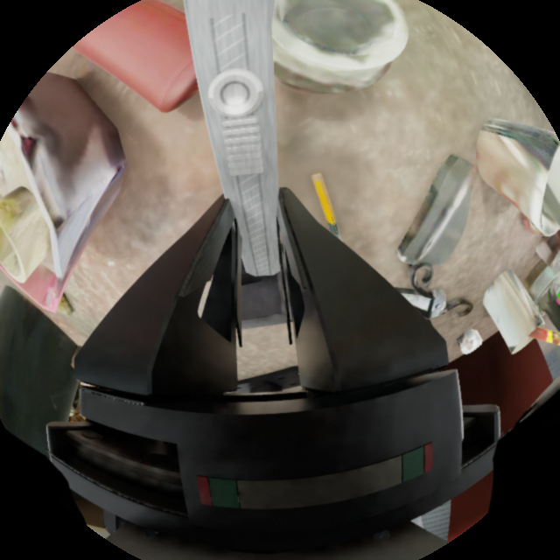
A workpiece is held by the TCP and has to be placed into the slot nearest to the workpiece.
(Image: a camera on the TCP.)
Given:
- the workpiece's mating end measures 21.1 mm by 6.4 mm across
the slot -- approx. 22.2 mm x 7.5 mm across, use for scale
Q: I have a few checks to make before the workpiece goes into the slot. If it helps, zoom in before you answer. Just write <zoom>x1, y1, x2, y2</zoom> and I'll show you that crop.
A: <zoom>140, 150, 330, 340</zoom>
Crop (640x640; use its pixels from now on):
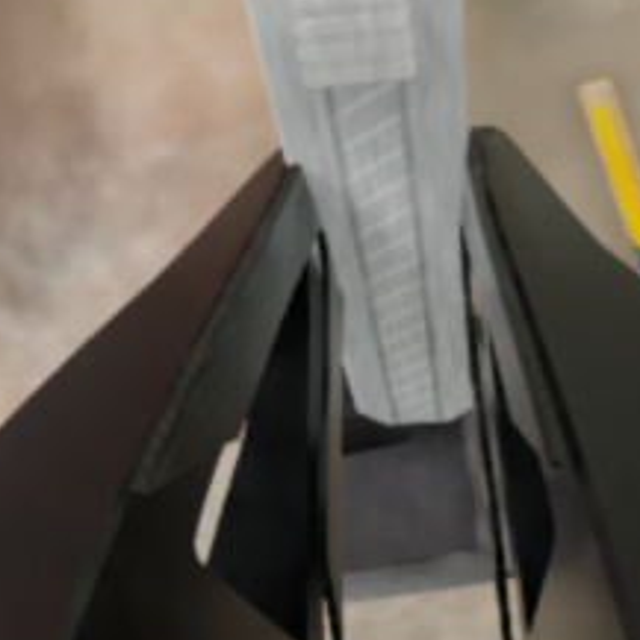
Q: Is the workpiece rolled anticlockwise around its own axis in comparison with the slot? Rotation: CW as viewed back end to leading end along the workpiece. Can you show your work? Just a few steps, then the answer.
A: Across its leading end, its midline runs from (378, 413) to (459, 408)
Matched to the slot, that would run from (378, 414) to (459, 406)
So it's rolled about 3° clockwise
So: no
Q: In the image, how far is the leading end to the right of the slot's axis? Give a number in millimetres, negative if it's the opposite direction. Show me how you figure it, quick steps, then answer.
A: Leading end at (418, 410), slot at (356, 434)
Gap along the axis ≈ 3.3 mm
Pushed straight in, it lands at (424, 416)
Its miss has a component of 67.7 px to the right
Scale that way ≈ 5.04 px/mm
Offset = 67.7 / 5.04 = 13.4 mm
So: 13.4
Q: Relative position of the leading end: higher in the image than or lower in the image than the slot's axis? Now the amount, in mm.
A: higher, 2.4 mm
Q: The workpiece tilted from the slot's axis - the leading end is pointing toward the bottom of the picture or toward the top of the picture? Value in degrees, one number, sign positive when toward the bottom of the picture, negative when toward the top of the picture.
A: 11
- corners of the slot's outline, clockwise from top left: (303, 427), (409, 404), (413, 441), (304, 464)
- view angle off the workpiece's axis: 32°
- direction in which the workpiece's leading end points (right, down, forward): [0.02, 0.49, 0.87]
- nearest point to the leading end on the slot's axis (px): (349, 429)
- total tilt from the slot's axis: 17°
